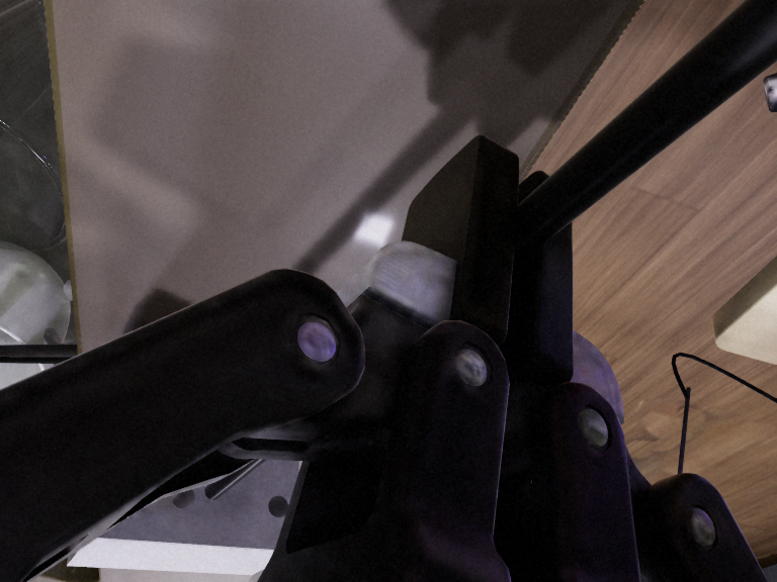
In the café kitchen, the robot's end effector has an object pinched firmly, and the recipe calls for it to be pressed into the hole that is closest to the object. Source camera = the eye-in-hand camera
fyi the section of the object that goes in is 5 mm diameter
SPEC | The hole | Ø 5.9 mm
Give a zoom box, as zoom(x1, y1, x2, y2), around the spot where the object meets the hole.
zoom(130, 440, 240, 550)
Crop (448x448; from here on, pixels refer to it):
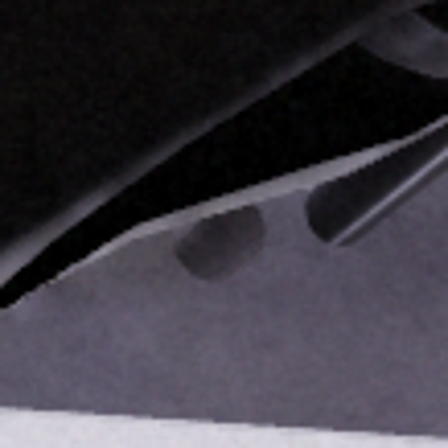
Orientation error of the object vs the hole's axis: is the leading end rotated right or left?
left
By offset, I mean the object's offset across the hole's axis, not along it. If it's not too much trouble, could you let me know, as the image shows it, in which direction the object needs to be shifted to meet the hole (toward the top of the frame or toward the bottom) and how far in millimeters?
Toward the bottom of the frame, 0.9 mm
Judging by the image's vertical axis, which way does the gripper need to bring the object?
Down
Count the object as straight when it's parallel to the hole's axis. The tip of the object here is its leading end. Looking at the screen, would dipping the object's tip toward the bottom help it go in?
No
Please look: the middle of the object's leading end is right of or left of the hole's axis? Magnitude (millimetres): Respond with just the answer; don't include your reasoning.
5.9 mm right
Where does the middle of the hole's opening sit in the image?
(219,234)
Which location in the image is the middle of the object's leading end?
(334,215)
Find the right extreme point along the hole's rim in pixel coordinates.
(265,241)
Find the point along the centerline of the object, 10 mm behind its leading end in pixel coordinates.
(397,162)
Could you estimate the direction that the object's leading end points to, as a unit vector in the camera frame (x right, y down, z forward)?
[-0.55, 0.52, 0.66]
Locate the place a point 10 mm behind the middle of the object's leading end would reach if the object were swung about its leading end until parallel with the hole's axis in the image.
(385,171)
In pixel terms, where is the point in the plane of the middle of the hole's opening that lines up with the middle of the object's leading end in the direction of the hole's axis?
(312,234)
